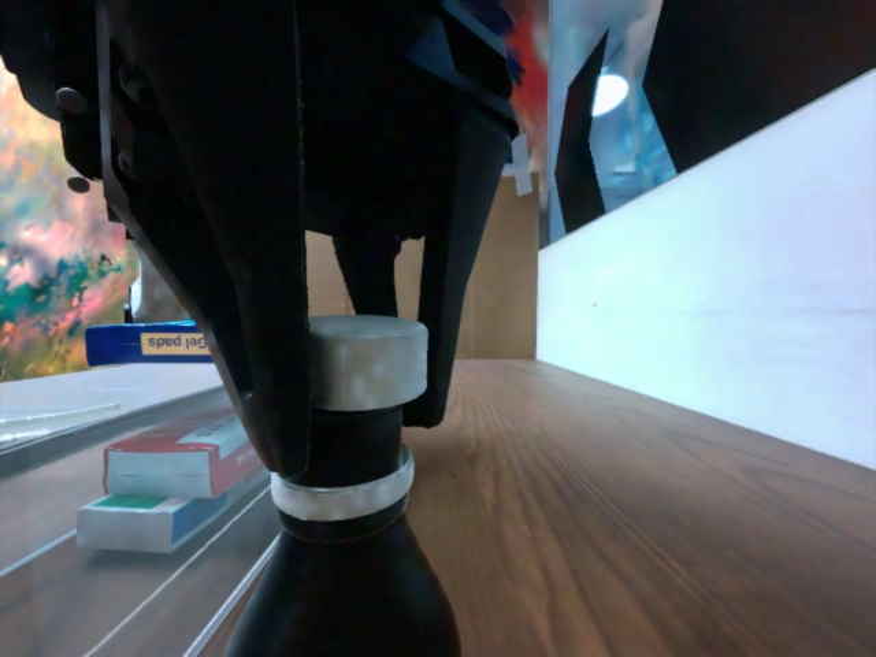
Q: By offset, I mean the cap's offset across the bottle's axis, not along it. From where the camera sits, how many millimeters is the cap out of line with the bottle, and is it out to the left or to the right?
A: 3 mm, to the right
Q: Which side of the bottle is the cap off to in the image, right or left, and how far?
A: Right, 3 mm
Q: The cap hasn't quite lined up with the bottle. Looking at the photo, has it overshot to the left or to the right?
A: It has overshot to the right.
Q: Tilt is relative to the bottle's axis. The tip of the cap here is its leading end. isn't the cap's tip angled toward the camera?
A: no
